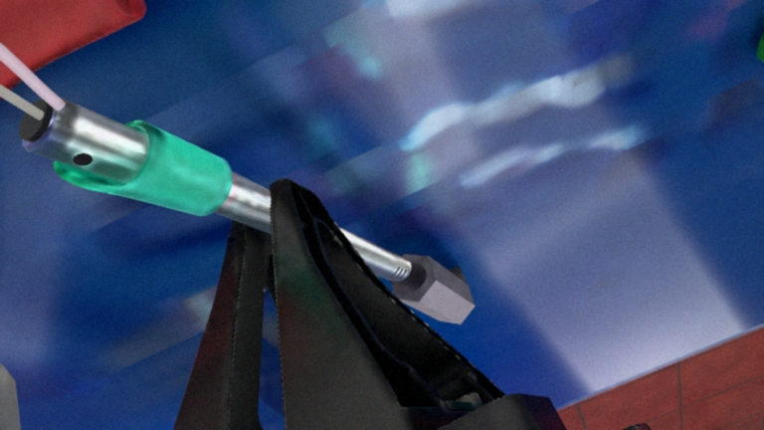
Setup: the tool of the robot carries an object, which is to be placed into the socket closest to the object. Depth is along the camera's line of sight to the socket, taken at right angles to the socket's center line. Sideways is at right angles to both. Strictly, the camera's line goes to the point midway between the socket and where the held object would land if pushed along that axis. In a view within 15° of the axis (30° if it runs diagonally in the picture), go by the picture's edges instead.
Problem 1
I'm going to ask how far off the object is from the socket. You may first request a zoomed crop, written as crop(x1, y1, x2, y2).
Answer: crop(340, 230, 450, 340)
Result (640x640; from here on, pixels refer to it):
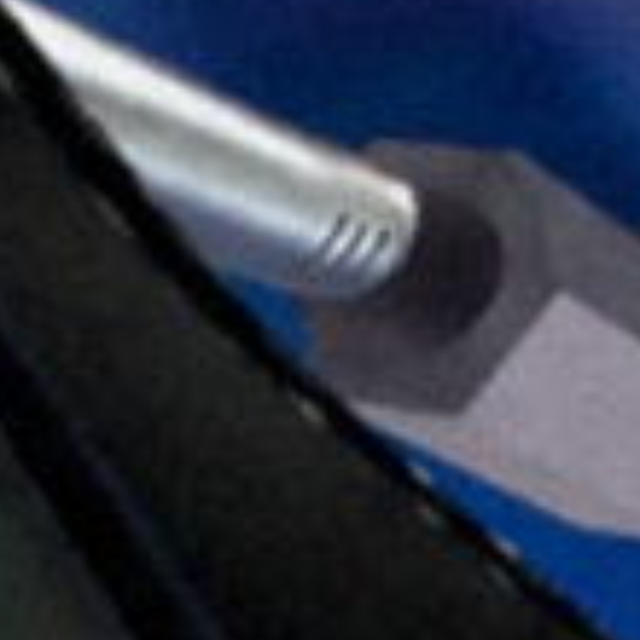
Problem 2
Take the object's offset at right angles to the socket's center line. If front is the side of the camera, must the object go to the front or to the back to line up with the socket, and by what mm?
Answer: To the front, 1.7 mm.
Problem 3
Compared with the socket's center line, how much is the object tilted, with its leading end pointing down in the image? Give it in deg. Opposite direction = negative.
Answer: -4
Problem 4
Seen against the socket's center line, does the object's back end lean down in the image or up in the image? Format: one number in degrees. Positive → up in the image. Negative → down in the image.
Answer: -4
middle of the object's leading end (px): (351, 232)
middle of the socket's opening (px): (417, 274)
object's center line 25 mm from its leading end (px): (152, 150)
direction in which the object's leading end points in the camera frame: [0.48, 0.27, 0.83]
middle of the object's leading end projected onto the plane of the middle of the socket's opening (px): (399, 261)
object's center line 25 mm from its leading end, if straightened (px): (160, 117)
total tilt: 5°
